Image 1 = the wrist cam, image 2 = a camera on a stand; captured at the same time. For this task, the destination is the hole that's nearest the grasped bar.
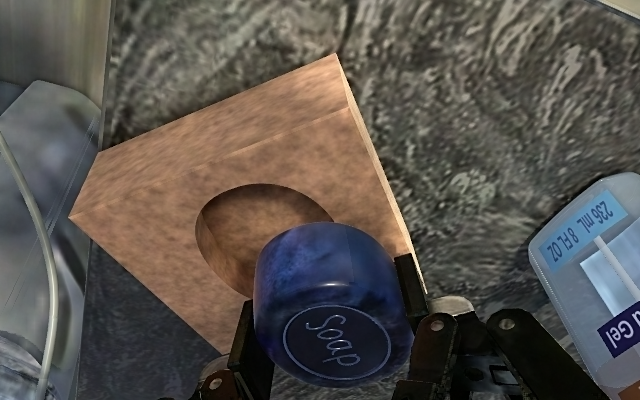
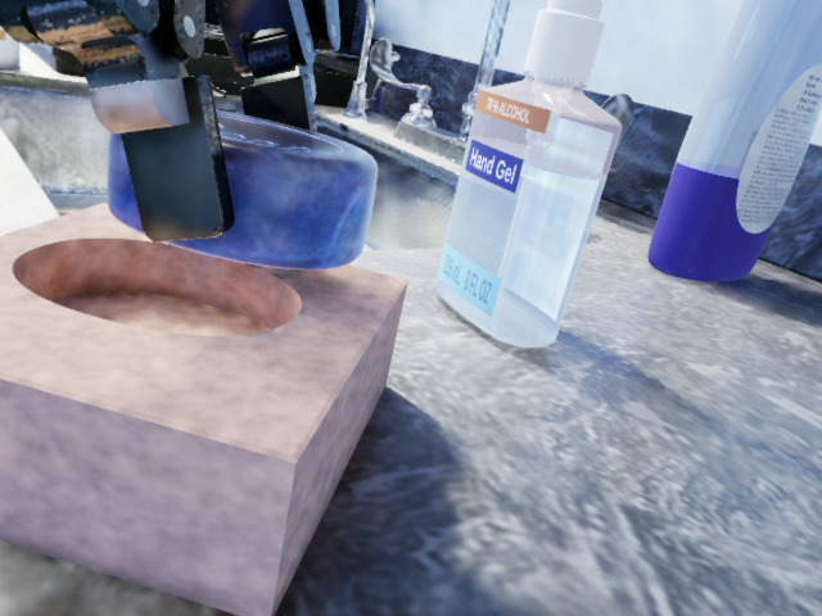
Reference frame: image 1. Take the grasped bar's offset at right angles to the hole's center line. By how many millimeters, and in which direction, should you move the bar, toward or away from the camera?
4.9 mm toward the camera
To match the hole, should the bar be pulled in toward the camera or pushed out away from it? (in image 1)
Pulled in
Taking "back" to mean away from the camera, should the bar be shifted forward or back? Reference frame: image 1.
forward
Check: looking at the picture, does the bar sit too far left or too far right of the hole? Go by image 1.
Too far right
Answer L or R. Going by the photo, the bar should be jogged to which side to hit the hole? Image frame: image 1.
L
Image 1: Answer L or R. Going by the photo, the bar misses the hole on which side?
R
